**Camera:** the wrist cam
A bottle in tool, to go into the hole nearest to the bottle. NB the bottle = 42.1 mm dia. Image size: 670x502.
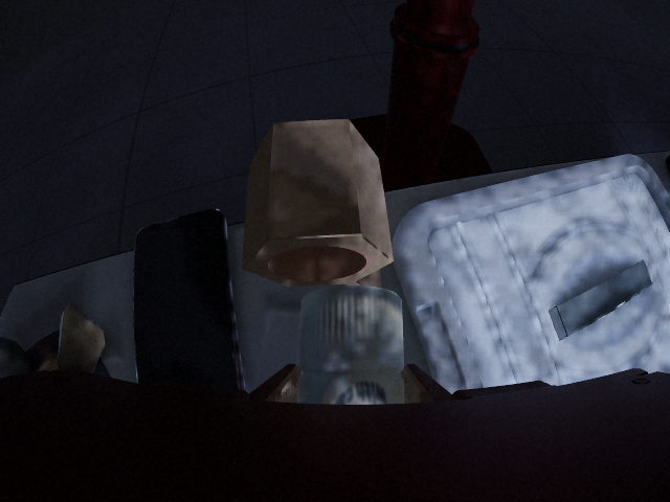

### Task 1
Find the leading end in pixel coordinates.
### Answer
[351, 298]

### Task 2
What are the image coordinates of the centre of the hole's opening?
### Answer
[317, 266]

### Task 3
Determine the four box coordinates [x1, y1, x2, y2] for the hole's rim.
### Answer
[268, 246, 366, 281]

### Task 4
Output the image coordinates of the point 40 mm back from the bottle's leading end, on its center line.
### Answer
[351, 393]

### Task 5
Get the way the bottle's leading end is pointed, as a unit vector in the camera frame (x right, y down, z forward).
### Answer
[0.01, -0.92, 0.39]

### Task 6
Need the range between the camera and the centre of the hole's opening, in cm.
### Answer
15.4 cm

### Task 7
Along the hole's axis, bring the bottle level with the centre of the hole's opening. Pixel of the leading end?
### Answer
[348, 259]

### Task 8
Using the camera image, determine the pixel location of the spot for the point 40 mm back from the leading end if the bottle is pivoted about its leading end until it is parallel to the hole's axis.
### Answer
[358, 393]

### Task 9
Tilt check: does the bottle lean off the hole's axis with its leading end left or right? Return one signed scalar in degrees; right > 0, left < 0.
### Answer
4

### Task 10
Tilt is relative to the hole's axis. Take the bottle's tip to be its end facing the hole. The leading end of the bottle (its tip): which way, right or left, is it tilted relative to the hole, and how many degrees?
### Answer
Right, 4°

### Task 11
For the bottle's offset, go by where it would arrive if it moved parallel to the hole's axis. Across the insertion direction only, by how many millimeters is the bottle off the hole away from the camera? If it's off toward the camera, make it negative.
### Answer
-6 mm

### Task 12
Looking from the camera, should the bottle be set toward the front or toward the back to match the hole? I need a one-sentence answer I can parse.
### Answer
It should be set toward the back.
